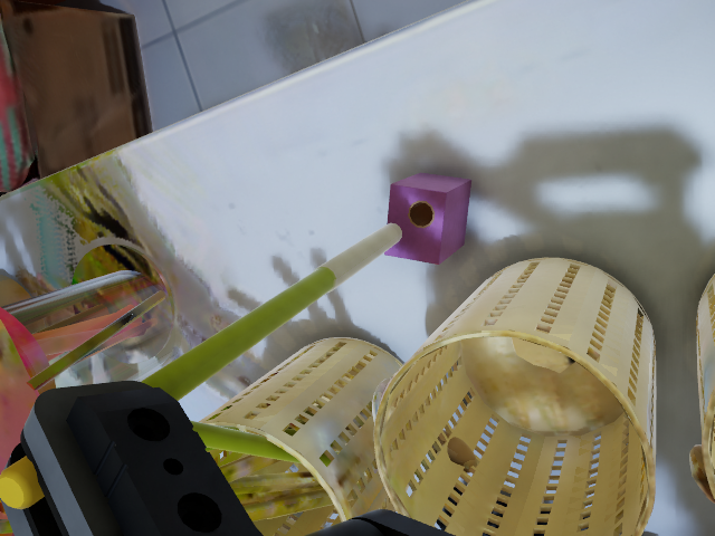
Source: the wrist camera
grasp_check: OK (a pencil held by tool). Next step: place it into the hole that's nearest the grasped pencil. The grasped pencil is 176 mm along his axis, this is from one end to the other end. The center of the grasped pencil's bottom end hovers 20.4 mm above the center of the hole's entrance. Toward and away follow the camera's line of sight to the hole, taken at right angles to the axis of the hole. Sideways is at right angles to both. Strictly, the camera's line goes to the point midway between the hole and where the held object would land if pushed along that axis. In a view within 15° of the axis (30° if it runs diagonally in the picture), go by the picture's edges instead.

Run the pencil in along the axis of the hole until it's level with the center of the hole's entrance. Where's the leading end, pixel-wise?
(412, 222)

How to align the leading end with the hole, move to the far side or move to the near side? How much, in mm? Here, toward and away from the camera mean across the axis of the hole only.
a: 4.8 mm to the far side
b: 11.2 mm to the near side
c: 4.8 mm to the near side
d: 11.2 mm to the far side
c

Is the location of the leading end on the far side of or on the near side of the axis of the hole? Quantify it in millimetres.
far side, 4.8 mm

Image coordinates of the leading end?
(393, 232)

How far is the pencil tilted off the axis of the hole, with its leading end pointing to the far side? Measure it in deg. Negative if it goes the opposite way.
1

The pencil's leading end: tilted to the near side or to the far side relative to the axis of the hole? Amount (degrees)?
far side, 1°

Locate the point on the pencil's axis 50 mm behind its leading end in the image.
(340, 268)

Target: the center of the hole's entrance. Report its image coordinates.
(421, 214)

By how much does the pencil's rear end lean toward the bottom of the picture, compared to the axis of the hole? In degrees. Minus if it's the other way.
2

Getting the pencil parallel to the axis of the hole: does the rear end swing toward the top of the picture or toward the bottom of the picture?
up
